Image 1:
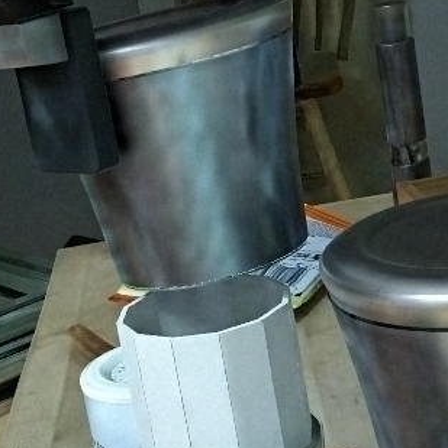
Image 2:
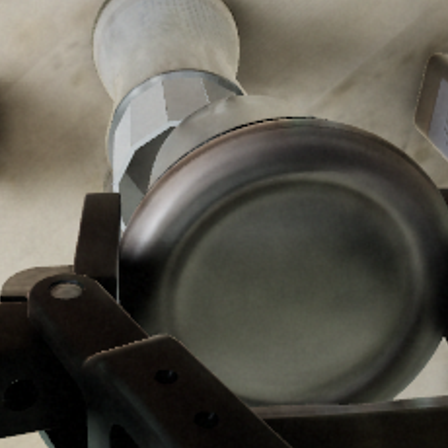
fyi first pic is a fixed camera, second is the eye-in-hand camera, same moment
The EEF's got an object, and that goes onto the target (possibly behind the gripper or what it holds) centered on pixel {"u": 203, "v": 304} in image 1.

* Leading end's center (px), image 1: [213, 257]
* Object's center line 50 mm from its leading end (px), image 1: [166, 63]
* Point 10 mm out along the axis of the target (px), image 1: [196, 266]
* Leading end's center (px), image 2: [247, 190]
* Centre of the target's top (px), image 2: [196, 196]
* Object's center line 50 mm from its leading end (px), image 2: [284, 277]
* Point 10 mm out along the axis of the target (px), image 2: [199, 213]
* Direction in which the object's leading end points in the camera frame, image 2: [0.05, -0.30, 0.95]
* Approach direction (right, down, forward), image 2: [0.05, -0.37, 0.93]
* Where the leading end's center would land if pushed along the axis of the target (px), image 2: [243, 178]
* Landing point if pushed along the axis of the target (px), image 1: [218, 285]

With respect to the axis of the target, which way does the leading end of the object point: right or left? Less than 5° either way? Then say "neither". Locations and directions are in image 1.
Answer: neither

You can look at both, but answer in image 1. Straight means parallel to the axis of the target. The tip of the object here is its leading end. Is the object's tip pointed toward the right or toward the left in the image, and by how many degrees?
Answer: Toward the right, 3°

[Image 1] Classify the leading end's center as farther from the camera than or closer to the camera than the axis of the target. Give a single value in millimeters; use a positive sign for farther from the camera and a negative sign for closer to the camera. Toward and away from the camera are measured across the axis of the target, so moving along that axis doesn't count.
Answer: 12

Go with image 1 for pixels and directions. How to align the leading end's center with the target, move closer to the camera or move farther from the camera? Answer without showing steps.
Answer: Closer

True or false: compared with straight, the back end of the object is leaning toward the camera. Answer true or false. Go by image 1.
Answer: false

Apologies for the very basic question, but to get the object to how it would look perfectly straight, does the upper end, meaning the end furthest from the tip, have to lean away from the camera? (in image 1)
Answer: No

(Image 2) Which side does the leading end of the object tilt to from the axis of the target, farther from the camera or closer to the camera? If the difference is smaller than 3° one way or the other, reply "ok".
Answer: Farther
